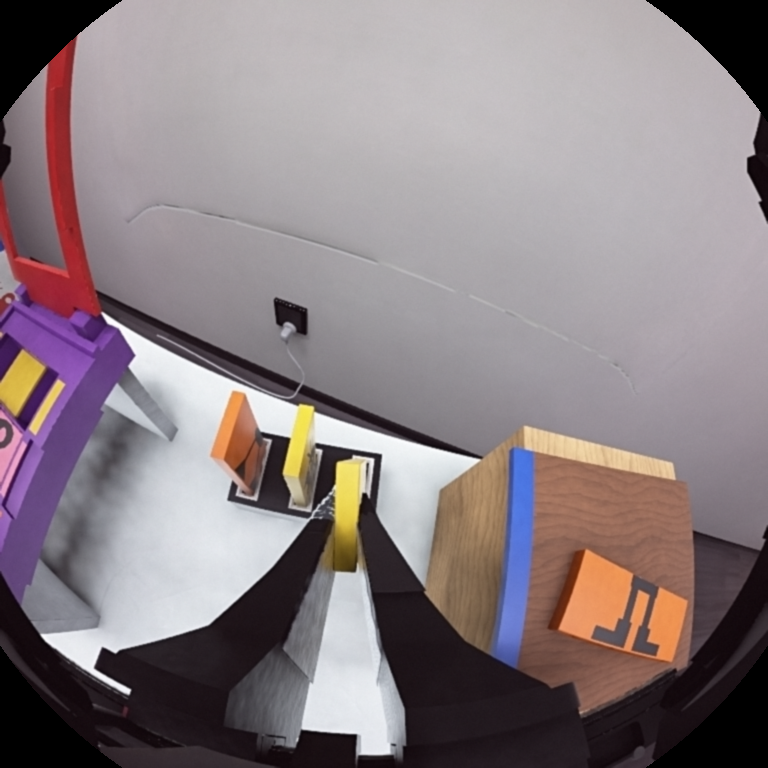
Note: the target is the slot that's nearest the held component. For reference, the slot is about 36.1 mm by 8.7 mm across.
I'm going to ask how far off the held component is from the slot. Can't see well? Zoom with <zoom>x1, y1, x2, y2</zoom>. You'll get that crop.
<zoom>200, 340, 480, 620</zoom>
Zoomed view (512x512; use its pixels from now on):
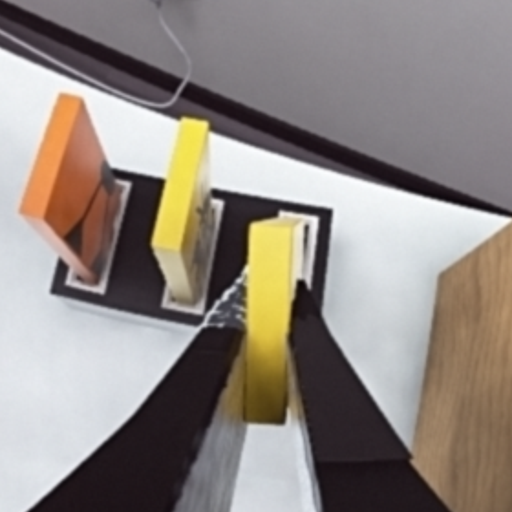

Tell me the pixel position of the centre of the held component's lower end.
[291, 270]

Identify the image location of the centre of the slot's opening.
[291, 269]

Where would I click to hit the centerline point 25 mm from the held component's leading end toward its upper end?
[287, 279]

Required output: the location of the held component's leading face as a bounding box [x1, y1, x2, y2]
[277, 216, 304, 323]

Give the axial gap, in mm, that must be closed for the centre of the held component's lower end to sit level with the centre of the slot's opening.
Can't tell exactly when looking along the axis: about 10 to 31 mm. A side view would settle it.

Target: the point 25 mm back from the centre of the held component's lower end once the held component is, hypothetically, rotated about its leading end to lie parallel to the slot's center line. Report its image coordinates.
[300, 249]

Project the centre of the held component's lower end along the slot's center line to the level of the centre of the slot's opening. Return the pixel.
[286, 280]

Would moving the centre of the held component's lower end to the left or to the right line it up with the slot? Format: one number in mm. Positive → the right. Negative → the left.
2

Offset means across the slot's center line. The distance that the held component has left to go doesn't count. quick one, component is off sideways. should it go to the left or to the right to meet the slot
to the right

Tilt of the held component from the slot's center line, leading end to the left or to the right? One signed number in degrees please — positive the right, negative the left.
8

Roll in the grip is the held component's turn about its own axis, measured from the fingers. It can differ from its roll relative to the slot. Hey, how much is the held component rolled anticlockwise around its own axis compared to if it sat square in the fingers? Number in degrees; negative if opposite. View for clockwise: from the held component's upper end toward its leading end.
-2

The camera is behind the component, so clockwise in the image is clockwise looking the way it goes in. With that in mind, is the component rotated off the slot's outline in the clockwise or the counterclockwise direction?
It's rotated off in the counterclockwise direction.

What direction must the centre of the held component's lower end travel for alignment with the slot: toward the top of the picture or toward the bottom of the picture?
up

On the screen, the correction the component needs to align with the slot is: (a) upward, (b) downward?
(a) upward

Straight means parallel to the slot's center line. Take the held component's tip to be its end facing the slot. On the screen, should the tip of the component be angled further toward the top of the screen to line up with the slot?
No

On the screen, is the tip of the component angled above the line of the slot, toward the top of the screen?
Yes
